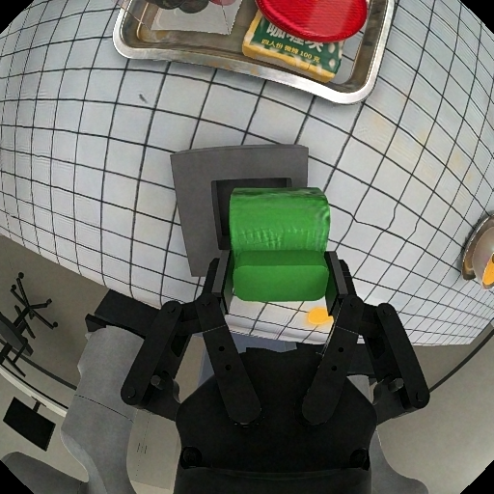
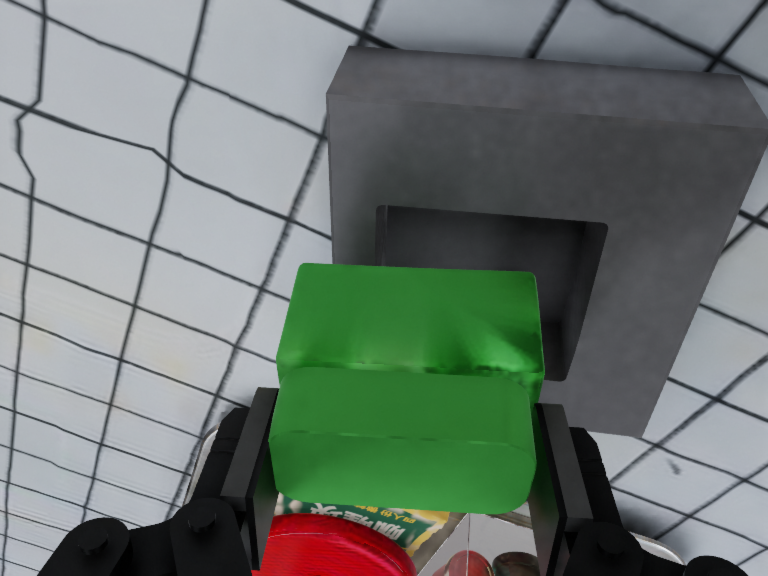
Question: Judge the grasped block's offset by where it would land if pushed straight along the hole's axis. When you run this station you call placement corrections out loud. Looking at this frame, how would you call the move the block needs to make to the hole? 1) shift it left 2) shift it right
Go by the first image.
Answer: 1
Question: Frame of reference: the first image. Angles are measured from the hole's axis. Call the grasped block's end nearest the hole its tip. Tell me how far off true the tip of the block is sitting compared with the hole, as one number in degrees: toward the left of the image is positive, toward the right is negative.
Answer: -4°
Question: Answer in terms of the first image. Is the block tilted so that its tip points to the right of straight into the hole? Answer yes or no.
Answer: yes
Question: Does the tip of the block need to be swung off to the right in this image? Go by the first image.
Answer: No.
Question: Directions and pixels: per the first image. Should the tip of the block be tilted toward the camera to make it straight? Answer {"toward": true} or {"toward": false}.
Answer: {"toward": true}
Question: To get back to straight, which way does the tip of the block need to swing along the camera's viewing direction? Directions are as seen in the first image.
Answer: Toward the camera
